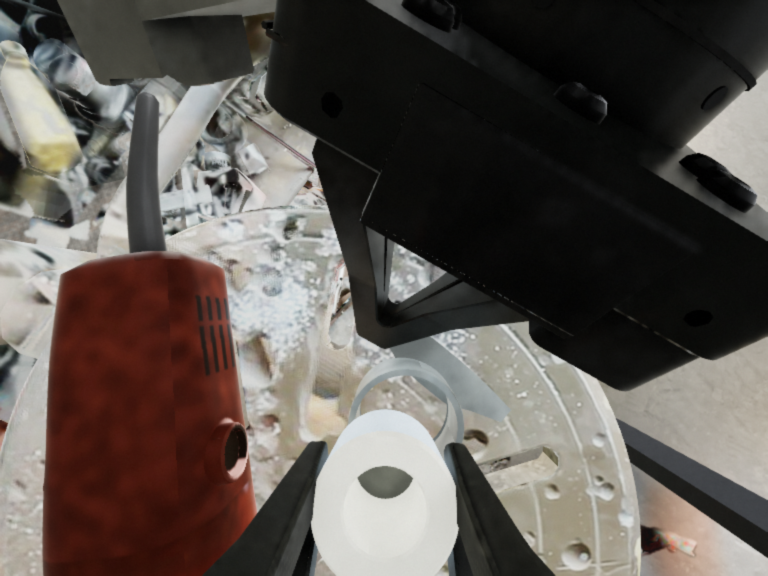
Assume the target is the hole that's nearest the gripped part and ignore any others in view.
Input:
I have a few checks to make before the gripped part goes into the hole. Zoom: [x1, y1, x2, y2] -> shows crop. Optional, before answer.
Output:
[200, 246, 530, 576]
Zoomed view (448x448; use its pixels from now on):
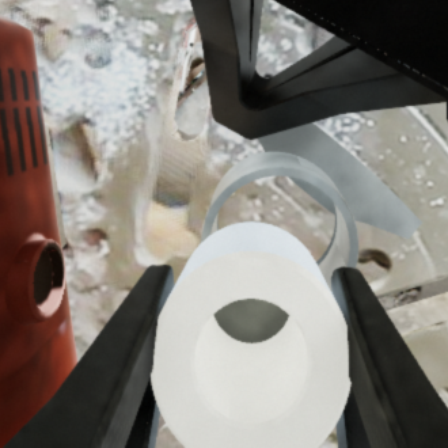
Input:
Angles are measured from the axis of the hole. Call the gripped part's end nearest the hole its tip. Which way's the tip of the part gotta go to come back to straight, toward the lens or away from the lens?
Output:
Toward
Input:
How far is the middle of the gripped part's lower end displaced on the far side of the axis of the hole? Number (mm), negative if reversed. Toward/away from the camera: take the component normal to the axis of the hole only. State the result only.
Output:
10
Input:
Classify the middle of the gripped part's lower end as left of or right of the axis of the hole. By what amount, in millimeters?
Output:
7 mm left
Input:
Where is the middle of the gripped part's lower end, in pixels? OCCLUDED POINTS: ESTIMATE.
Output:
(251, 296)
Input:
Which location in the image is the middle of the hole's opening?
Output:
(279, 246)
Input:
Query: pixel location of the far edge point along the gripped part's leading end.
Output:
(253, 377)
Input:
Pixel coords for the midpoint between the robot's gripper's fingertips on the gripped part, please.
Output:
(252, 284)
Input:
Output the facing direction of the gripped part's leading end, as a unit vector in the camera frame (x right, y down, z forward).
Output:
[0.01, 0.18, 0.98]
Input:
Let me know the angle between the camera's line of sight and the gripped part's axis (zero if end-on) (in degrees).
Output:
17
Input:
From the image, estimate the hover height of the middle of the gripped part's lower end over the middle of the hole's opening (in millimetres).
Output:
6
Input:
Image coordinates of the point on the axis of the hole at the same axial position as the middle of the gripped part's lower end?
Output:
(280, 255)
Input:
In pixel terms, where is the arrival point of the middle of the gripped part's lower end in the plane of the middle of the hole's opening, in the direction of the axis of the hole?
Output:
(251, 285)
